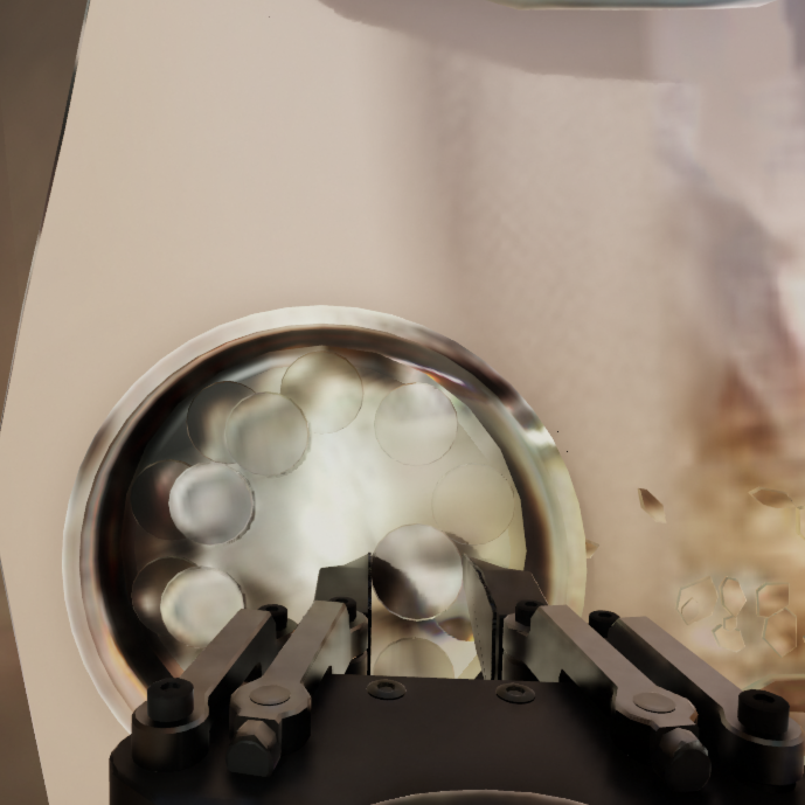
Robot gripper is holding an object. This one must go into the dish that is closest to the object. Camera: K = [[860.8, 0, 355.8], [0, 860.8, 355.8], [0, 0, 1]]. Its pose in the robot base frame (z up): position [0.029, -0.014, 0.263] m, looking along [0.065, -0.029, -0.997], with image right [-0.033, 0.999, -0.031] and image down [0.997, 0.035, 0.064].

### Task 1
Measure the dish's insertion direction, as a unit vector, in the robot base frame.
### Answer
[0.00, 0.00, -1.00]
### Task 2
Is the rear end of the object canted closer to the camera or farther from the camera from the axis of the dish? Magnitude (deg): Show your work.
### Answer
Leading end at [416, 571]
10 mm back along its center line: [418, 570]
If it were straight, that would be at [417, 584]
The difference has a component of 13.1 px closer to the camera
At about 3.88 px/mm, that's 13.1 / 3.88 = 3.4 mm
Its rear end leans asin(3.4 / 10) = 20° that way, so its leading end points farther from the camera
Answer: Closer, 20°
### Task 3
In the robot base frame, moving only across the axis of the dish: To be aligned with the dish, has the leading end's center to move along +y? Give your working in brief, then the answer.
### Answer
Move right ≈ -25.8 mm, along [0.02, 1.00, 0.00]
Move farther from the camera ≈ 5.5 mm, along [1.00, -0.02, 0.00]
y: -25.8 × 1.0 + 5.5 × -0.02 = -25.9 mm
Answer: No
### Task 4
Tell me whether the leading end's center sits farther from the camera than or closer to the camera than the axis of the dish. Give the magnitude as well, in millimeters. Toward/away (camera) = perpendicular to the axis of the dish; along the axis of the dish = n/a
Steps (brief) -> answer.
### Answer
Leading end at [416, 571], dish at [321, 568]
Gap along the axis ≈ 14.7 mm
Pushed straight in, it lands at [414, 555]
Its miss has a component of 19.0 px closer to the camera
Scale that way ≈ 3.48 px/mm
Offset = 19.0 / 3.48 = 5.5 mm
Answer: Closer, 5.5 mm
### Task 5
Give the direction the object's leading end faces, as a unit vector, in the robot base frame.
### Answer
[0.34, -0.01, -0.94]
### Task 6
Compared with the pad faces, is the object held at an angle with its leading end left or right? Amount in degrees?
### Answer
Unclear from this view: somewhere between 8° left and 28° right. I'd look again from closer, or from another side.
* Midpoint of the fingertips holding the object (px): [416, 562]
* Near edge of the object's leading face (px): [418, 523]
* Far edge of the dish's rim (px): [309, 804]
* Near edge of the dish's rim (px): [335, 323]
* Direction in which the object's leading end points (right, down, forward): [0.01, 0.28, 0.96]
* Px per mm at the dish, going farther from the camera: 3.5
